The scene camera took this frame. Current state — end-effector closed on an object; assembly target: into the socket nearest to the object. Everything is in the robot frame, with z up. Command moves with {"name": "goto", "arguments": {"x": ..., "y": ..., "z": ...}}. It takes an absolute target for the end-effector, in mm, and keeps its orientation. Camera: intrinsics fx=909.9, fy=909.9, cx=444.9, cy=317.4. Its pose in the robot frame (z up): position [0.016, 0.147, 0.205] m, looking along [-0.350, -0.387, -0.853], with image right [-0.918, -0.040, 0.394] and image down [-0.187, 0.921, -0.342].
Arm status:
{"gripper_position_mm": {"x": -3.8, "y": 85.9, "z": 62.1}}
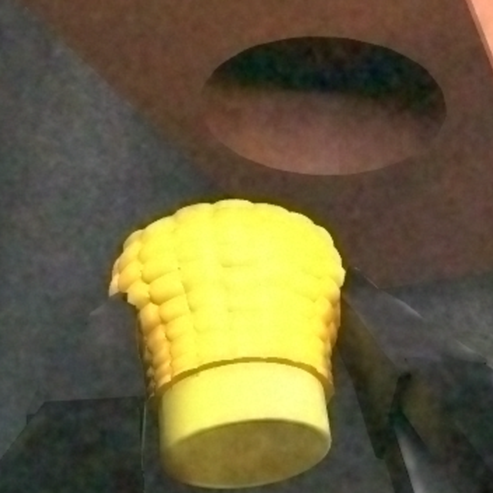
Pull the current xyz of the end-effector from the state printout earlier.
{"x": -3.8, "y": 85.9, "z": 62.1}
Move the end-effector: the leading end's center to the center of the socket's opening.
{"name": "goto", "arguments": {"x": -13.1, "y": 63.9, "z": 82.7}}
